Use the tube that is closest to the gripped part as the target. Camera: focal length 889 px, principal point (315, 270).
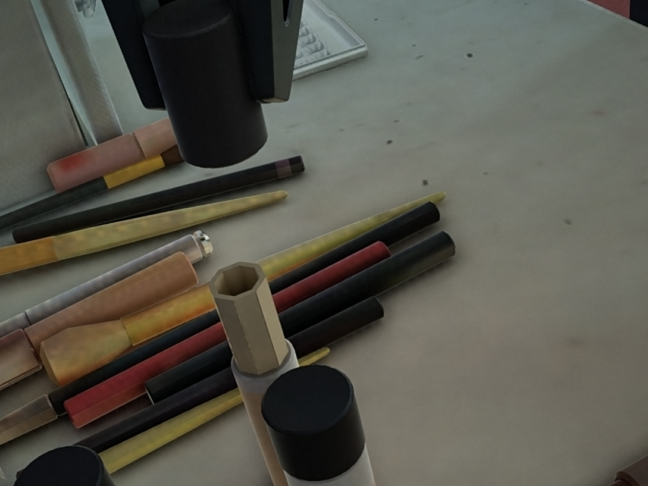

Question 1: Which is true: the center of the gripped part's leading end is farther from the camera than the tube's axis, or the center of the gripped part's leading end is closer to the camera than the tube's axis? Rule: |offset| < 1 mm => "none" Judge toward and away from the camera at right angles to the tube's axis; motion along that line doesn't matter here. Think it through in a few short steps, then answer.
Leading end at (224, 145), tube at (237, 280)
Gap along the axis ≈ 38.7 mm
Pushed straight on, it lands at (267, 285)
Its miss has a component of 13.4 px closer to the camera
Scale that way ≈ 2.6 px/mm
Offset = 13.4 / 2.6 = 5.2 mm
Final answer: Closer
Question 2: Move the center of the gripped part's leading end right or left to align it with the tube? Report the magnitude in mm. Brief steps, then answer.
Leading end at (224, 145), tube at (237, 280)
Gap along the axis ≈ 38.7 mm
Pushed straight on, it lands at (267, 285)
Its miss has a component of 27.3 px right
Scale that way ≈ 4.23 px/mm
Offset = 27.3 / 4.23 = 6.5 mm
Final answer: Left, 6.5 mm
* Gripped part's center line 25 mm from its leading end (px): (194, 33)
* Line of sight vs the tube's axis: 52°
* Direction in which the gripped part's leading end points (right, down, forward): [0.17, 0.76, 0.62]
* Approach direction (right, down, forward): [0.19, 0.76, 0.62]
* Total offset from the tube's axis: 8.3 mm
